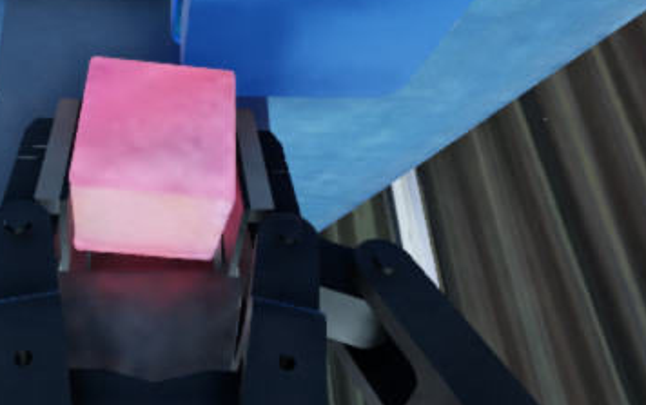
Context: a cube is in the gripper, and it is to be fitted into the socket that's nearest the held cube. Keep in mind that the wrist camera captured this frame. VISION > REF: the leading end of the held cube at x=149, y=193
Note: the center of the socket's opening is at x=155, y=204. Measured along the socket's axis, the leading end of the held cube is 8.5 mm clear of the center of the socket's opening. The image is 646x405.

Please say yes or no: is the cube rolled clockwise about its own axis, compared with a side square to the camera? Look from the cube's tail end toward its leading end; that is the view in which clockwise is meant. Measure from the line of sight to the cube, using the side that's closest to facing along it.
no
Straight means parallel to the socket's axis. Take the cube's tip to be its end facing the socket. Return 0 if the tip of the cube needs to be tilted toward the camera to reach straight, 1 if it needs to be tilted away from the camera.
1
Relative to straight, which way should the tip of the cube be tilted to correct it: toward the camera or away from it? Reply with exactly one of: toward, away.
away
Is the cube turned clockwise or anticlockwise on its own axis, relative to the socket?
clockwise
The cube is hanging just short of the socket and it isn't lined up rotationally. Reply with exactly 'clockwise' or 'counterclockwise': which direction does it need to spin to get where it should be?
counterclockwise
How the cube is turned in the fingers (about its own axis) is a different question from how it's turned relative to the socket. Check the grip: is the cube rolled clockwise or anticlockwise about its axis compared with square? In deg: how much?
3° clockwise
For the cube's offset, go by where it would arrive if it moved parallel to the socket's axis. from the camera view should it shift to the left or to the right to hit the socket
to the right
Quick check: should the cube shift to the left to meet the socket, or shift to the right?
It should shift to the right.
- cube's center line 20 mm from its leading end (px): x=154, y=156
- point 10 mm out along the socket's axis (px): x=157, y=193
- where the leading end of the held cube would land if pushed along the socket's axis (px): x=148, y=203
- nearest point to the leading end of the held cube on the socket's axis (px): x=156, y=195
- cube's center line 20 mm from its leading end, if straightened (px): x=151, y=167
